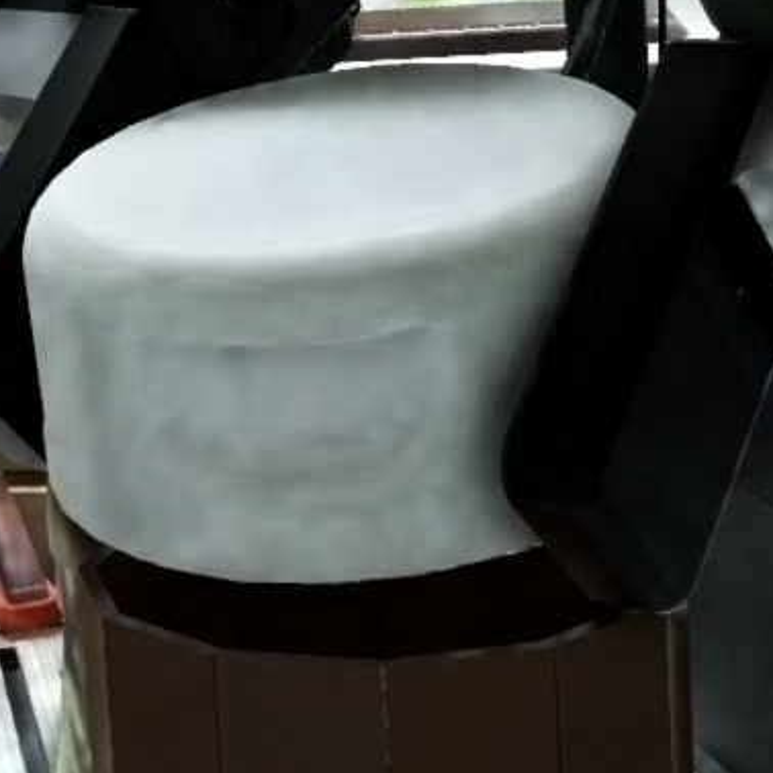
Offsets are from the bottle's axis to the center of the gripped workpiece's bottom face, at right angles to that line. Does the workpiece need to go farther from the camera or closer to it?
Closer to the camera, by 8 mm.
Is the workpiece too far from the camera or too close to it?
Too far from the camera, by 8 mm.
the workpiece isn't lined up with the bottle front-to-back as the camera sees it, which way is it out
back, away from the camera
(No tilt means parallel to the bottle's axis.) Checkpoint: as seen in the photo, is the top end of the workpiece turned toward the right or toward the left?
left
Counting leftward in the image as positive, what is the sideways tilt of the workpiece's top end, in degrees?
4.7°
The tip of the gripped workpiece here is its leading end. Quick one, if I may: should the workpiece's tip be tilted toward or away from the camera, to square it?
Toward
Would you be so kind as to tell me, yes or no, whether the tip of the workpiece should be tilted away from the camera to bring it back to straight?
No
